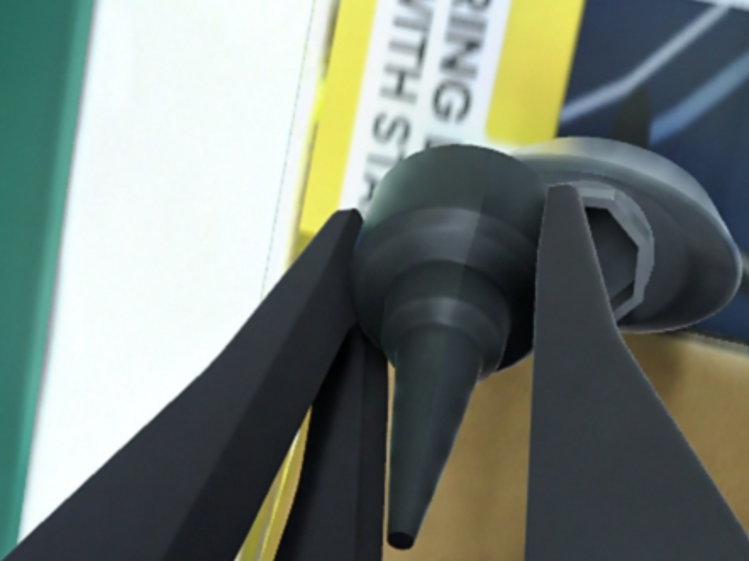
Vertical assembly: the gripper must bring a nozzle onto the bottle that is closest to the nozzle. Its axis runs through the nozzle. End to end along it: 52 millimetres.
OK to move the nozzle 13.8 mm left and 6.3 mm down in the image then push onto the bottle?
No. That move goes the wrong way. Tilt the nozzle's rear end 2° left and 27° up in the image, pivoting on its leading end. Shift the nozzle 13.8 mm right and 6.3 mm down in the image. Then push it straight on.
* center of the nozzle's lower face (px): [466, 228]
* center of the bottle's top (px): [576, 265]
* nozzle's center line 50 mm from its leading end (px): [404, 524]
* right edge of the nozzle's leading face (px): [565, 228]
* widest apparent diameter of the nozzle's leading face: 198 px
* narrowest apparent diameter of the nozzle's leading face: 161 px
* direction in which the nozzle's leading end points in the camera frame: [0.10, -0.57, 0.82]
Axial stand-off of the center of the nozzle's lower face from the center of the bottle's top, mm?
Hard to tell from nearly end-on: probably 8 to 25 mm. A side view would settle it.
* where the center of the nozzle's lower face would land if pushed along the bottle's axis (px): [479, 219]
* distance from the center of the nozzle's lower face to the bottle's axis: 15.1 mm
